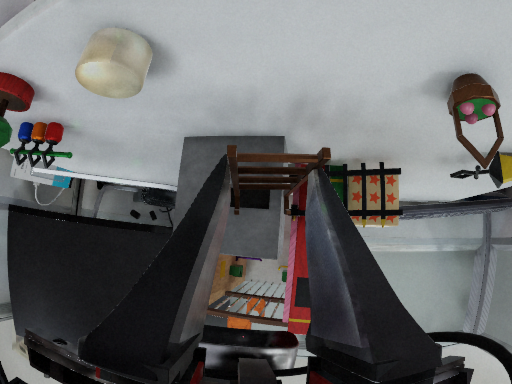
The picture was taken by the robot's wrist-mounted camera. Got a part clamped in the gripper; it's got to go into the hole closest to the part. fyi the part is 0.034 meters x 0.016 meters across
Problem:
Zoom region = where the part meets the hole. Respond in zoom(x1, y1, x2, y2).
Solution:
zoom(120, 120, 350, 350)
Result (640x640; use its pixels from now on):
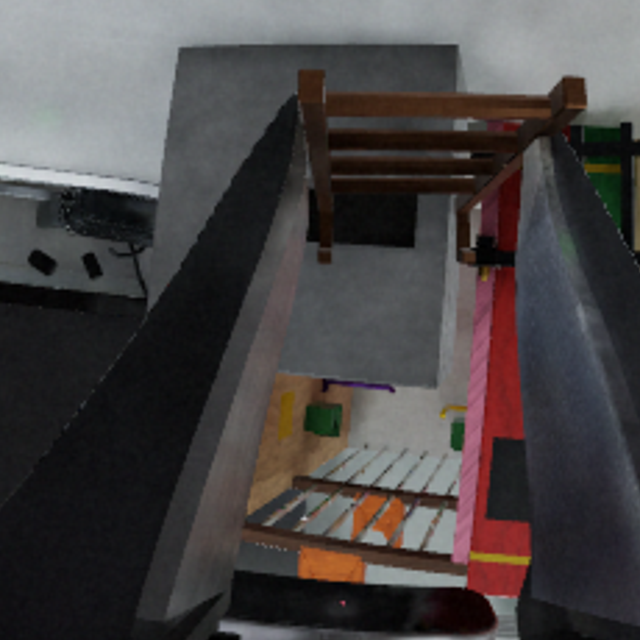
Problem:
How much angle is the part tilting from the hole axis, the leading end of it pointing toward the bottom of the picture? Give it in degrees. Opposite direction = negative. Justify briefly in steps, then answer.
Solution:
Leading end at [394, 230]
50 mm back along its center line: [418, 187]
If it were straight, that would be at [345, 193]
The difference has a component of 5.1 px toward the top of the picture
At about 6.28 px/mm, that's 5.1 / 6.28 = 0.8 mm
Its back end leans asin(0.8 / 50) = 1° that way, so its leading end points toward the bottom of the picture
=> +1
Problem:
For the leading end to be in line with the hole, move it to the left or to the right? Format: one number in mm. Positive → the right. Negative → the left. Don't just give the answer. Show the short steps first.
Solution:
Leading end at [394, 230], hole at [345, 207]
Gap along the axis ≈ 11.9 mm
Pushed straight in, it lands at [401, 235]
Its miss has a component of 56.8 px to the right
Scale that way ≈ 3.99 px/mm
Offset = 56.8 / 3.99 = 14.2 mm
=> -14.2
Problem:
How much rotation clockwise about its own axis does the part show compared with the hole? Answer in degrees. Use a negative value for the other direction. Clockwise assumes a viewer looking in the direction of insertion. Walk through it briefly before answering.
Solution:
Across its leading end, its midline runs from [319, 229] to [467, 230]
Matched to the hole, that would run from [319, 223] to [467, 236]
So it's rolled about 5° anticlockwise
=> -5
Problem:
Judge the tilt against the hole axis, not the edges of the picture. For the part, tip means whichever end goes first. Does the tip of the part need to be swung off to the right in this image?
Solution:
Yes.
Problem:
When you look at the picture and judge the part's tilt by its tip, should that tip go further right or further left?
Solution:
The tip should go further right.
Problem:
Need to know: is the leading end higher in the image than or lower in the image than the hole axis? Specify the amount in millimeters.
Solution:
Lower, 7.3 mm
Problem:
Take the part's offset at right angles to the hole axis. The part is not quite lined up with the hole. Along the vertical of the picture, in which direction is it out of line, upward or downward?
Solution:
Downward
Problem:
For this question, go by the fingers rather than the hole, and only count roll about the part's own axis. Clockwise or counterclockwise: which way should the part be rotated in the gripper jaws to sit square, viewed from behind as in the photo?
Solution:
Clockwise
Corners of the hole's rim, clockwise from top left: [279, 169], [419, 174], [414, 248], [272, 239]
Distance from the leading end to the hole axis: 16.0 mm
